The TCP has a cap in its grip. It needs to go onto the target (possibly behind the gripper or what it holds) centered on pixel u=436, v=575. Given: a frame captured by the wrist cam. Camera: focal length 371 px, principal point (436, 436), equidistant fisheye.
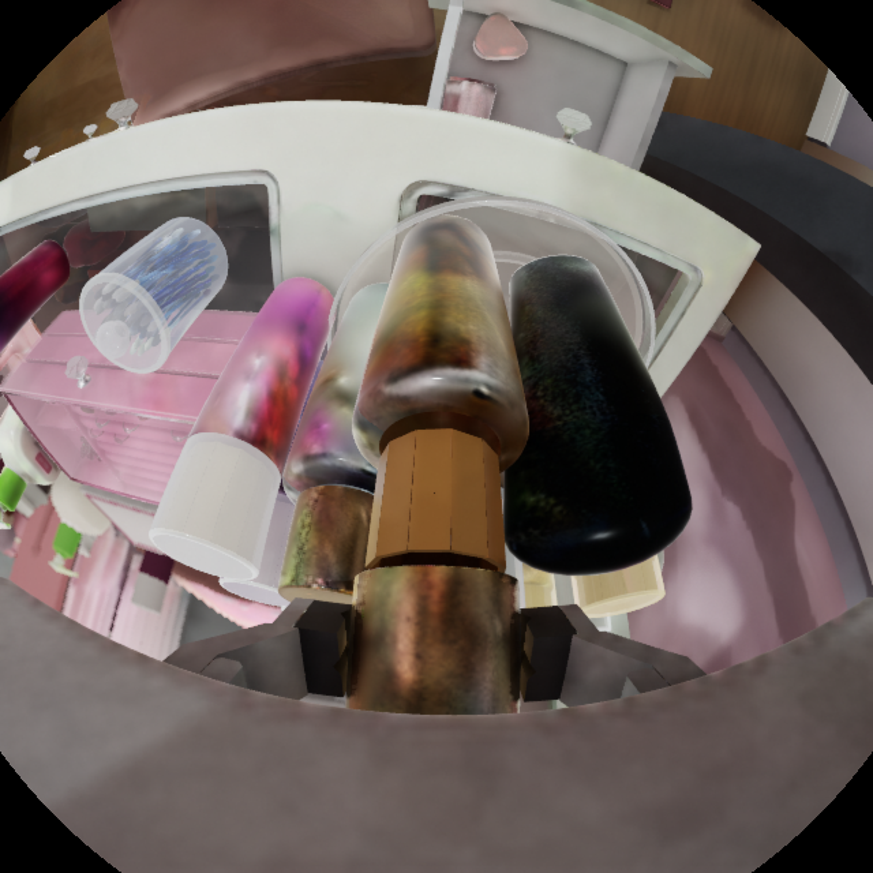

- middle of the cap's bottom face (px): (437, 585)
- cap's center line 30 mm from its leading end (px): (433, 706)
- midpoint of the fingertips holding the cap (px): (435, 630)
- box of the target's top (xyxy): [365, 550, 505, 592]
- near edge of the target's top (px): (436, 549)
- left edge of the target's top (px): (366, 572)
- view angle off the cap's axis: 78 degrees
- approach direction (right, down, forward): [0.02, -0.78, 0.63]
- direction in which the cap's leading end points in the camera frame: [0.03, -0.82, 0.57]
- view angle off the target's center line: 72 degrees
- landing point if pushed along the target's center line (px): (437, 577)

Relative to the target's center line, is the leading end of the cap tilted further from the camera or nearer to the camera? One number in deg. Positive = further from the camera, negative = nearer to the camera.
-5

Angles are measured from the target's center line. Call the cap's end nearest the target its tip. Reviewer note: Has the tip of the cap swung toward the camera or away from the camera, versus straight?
The tip has swung 5° toward the camera.
